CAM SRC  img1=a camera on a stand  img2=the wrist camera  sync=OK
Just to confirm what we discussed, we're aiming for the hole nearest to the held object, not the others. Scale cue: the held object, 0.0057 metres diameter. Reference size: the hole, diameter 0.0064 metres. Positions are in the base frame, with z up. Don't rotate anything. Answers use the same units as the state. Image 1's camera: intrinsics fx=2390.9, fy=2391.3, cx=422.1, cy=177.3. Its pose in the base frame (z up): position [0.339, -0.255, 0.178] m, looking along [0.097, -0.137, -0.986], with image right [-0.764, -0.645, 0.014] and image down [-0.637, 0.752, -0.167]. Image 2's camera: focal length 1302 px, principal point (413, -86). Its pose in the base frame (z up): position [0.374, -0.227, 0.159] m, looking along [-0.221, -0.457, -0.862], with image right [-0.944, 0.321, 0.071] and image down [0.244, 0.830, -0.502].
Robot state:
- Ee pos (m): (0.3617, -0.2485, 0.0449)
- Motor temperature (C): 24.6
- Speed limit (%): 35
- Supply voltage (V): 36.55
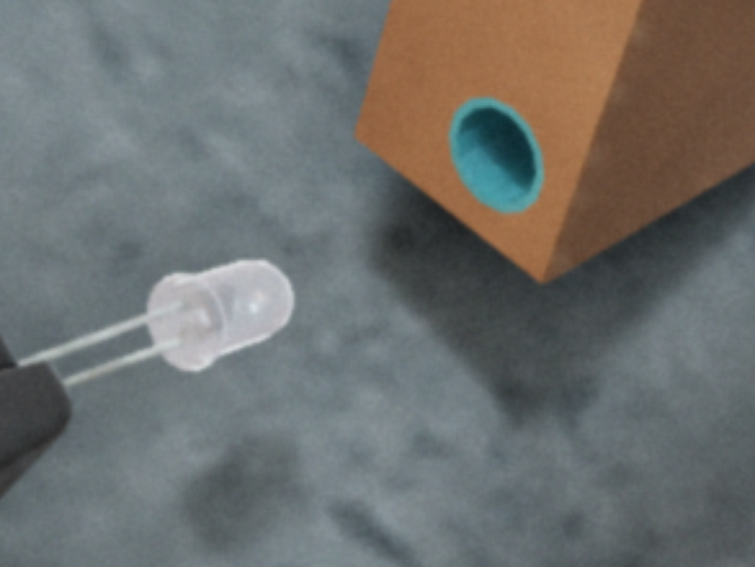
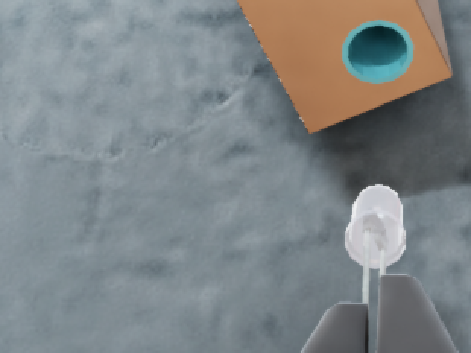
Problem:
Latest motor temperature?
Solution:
24.6 C

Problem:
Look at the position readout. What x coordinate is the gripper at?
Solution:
0.3617 m
